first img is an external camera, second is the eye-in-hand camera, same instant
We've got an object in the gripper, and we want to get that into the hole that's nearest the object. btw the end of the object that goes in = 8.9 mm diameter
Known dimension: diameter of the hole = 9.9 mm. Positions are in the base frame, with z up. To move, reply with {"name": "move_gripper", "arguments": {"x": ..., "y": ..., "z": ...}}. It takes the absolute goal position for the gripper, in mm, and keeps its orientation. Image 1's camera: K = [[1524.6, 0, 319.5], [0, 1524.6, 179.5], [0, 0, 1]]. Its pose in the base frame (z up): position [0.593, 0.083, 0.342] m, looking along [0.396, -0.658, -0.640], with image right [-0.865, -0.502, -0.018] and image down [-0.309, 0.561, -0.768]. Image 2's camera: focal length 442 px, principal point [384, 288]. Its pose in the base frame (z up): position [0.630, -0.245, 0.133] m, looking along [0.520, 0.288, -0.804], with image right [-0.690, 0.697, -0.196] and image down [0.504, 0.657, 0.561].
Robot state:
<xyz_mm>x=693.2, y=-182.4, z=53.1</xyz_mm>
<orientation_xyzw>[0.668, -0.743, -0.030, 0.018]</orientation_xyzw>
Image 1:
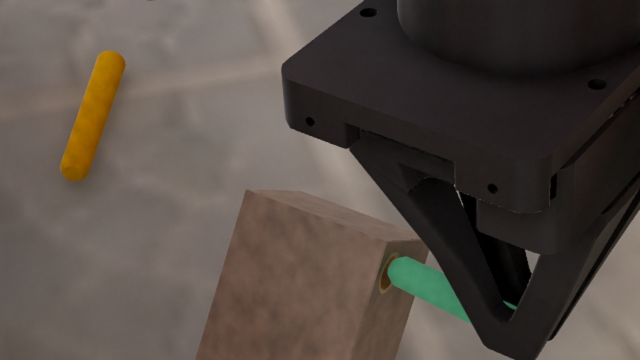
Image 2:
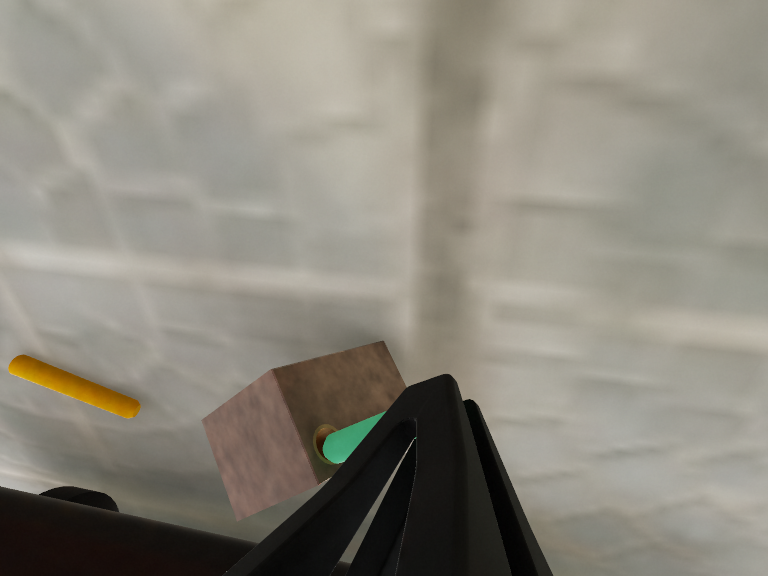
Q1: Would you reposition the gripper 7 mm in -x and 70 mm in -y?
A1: {"name": "move_gripper", "arguments": {"x": 686.2, "y": -252.4, "z": 53.1}}

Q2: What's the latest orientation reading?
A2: [0.668, -0.743, -0.030, 0.018]

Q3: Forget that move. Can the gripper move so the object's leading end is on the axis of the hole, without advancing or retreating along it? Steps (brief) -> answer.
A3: Now at x=693.2, y=-182.4, z=53.1
Move by x=0.0, y=-0.1, z=-2.7
x: 693.2 + 0.0 = 693.2
y: -182.4 - 0.1 = -182.5
z: 53.1 - 2.7 = 50.4
=> {"name": "move_gripper", "arguments": {"x": 693.2, "y": -182.5, "z": 50.4}}
